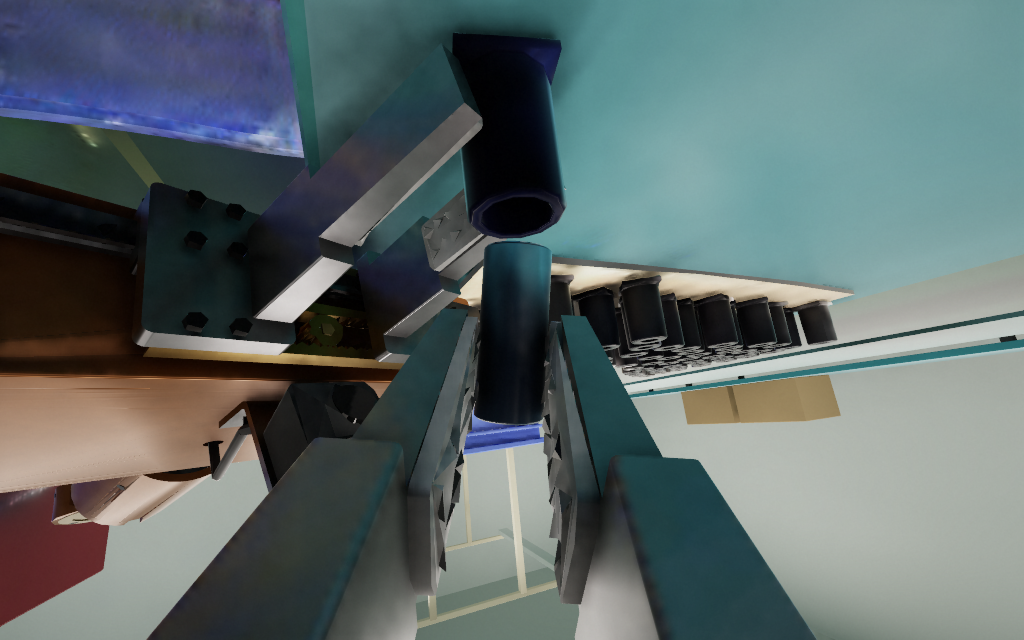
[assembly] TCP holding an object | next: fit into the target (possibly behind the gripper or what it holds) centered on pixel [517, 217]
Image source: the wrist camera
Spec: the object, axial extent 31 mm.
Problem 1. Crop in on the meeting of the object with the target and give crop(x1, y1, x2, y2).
crop(360, 150, 690, 480)
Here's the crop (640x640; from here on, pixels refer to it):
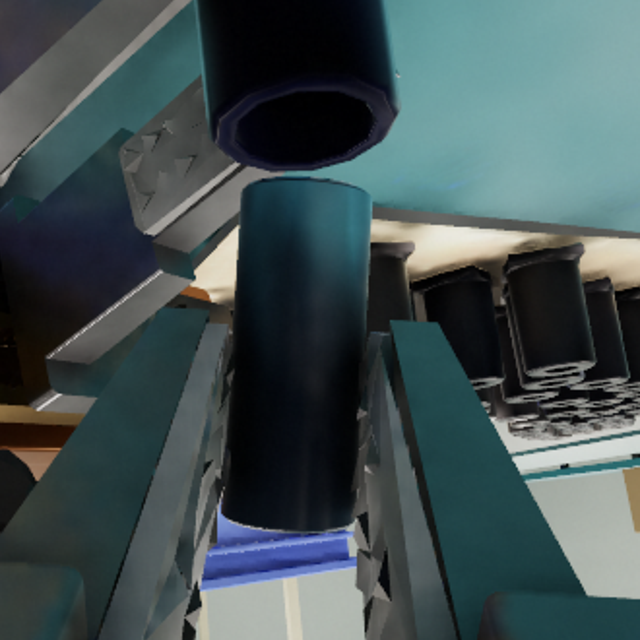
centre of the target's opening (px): (305, 131)
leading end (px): (307, 192)
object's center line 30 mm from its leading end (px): (288, 508)
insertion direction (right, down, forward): [-0.10, -0.97, 0.24]
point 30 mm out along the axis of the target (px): (339, 433)
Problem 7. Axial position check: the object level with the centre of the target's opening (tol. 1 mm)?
no
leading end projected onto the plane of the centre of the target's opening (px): (299, 126)
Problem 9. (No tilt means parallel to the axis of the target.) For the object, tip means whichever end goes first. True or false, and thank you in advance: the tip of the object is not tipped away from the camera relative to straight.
True
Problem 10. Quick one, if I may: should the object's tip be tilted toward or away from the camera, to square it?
Away
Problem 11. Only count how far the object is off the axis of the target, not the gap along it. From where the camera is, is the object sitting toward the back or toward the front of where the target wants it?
front
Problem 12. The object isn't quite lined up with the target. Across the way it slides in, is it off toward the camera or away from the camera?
toward
